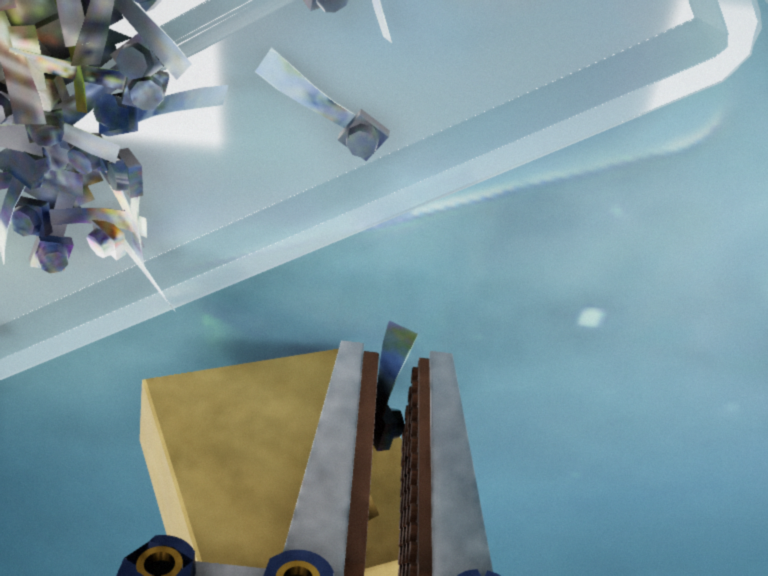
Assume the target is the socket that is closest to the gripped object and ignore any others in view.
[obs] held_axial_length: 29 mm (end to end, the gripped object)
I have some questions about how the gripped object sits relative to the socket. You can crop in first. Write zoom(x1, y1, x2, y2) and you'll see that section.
zoom(220, 256, 540, 576)
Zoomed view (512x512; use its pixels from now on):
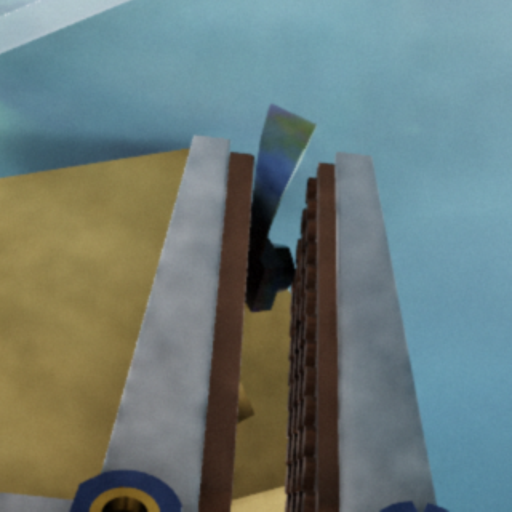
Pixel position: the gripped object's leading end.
(258, 289)
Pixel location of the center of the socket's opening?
(199, 391)
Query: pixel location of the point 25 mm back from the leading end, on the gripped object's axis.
(303, 138)
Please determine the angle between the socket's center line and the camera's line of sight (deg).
38°
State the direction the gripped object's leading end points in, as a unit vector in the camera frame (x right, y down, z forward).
[-0.21, 0.80, 0.56]
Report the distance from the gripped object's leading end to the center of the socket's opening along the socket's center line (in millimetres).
16.5 mm
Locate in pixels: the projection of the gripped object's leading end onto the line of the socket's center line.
(222, 309)
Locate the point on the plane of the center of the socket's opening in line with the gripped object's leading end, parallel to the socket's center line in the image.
(234, 370)
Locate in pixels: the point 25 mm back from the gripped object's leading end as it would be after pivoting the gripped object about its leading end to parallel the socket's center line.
(299, 148)
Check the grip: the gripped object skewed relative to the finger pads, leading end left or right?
Left
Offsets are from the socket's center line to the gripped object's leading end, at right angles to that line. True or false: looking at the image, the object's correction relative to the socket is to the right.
False
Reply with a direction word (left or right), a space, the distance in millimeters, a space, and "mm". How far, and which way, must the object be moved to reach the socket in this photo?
left 3.7 mm
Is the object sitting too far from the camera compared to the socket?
Yes
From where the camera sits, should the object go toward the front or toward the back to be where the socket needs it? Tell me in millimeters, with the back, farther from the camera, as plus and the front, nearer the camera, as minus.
-4.8 mm
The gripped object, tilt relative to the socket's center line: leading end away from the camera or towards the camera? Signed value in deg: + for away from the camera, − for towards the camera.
-5
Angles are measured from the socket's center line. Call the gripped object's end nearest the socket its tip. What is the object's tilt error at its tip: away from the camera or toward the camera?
The tip is off by 5° toward the camera.
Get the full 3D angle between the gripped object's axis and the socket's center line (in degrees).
5°
